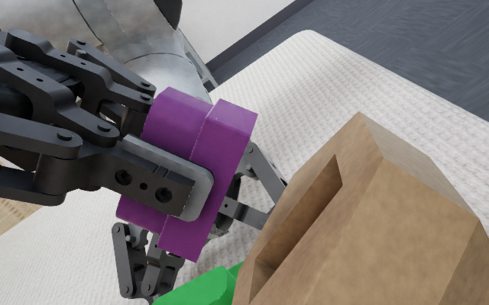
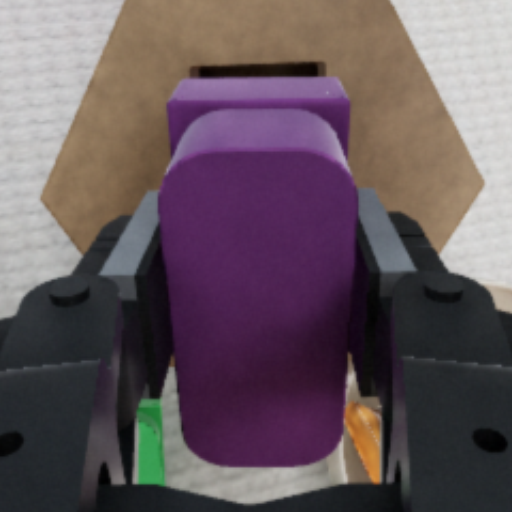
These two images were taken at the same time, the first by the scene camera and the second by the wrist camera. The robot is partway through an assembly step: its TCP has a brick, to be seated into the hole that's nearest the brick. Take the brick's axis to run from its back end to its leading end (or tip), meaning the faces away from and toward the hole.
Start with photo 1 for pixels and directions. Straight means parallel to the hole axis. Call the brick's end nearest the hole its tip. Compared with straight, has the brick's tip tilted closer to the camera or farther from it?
Closer to the camera.

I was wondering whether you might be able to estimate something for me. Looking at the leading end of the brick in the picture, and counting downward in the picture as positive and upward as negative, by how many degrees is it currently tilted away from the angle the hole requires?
-8.8°
